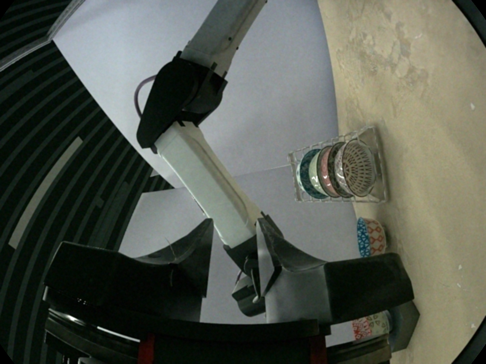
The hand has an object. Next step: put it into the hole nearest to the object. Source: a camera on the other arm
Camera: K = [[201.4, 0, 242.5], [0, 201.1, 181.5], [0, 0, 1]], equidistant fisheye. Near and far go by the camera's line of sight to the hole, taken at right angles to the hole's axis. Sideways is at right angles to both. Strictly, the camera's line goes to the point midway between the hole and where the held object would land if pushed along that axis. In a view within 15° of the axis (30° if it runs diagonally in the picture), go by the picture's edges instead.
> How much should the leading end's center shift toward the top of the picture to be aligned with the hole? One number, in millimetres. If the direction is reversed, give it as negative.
-1

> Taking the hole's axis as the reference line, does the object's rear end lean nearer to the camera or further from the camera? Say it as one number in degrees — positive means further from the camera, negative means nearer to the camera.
-5

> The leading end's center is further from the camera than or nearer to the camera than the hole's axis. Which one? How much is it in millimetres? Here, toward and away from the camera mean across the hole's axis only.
Can't tell exactly from this view: somewhere between 11 mm nearer and 17 mm further. A closer look or another angle would help.
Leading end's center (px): (387, 319)
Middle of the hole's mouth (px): (388, 319)
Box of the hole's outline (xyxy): [384, 305, 393, 333]
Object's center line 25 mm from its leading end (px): (376, 324)
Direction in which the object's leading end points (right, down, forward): [0.96, -0.25, -0.13]
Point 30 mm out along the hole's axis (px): (374, 323)
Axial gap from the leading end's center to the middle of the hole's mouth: 5 mm
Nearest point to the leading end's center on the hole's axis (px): (386, 320)
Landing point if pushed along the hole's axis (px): (389, 319)
